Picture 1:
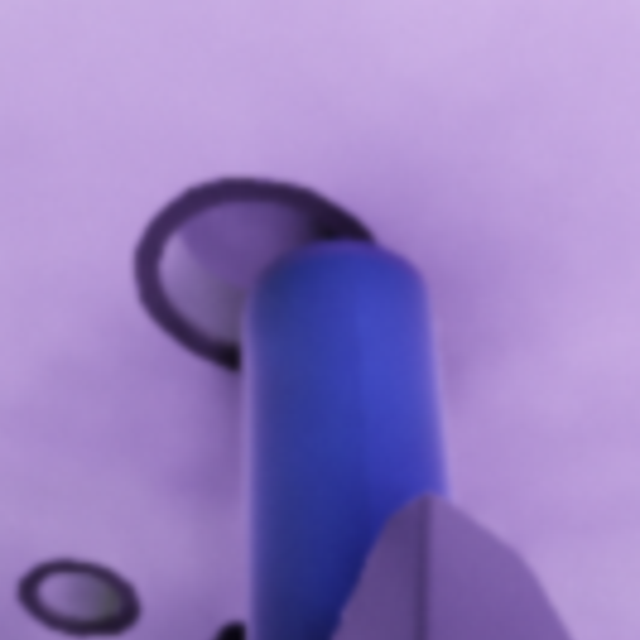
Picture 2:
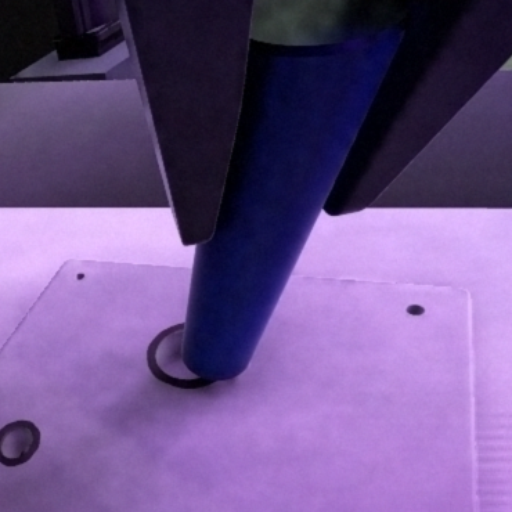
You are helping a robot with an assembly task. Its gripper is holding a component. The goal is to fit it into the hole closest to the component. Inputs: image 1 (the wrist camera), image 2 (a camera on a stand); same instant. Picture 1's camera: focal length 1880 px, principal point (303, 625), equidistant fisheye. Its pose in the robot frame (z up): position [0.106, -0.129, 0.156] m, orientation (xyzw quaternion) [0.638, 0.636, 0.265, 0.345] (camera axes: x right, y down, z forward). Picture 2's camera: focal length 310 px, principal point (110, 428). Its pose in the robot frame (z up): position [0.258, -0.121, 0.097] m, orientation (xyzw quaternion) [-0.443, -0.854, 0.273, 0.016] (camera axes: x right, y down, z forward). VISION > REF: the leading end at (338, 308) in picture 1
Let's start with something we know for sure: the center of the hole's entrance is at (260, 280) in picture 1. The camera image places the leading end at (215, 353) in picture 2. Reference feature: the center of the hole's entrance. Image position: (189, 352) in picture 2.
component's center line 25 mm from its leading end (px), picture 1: (352, 531)
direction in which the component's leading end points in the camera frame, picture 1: [-0.03, -0.78, 0.63]
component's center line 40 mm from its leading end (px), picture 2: (279, 139)
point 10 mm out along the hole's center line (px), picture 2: (189, 322)
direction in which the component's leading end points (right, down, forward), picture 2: [0.11, 0.42, 0.90]
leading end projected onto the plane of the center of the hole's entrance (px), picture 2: (214, 362)
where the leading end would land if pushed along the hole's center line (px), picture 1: (341, 283)

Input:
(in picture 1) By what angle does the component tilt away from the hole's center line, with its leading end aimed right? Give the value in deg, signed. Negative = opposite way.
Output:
-7

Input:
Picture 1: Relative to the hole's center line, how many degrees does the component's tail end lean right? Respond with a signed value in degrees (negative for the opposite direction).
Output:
7

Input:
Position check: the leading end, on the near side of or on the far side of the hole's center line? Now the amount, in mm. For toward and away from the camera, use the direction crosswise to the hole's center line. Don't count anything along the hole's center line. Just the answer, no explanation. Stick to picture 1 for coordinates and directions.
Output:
near side, 1 mm

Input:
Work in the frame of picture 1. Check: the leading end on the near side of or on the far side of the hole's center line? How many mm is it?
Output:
near side, 1 mm

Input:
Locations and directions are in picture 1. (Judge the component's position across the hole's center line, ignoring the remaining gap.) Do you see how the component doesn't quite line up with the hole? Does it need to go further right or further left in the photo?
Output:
It needs to go further left.

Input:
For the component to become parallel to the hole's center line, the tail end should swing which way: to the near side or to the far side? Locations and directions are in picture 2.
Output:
far side
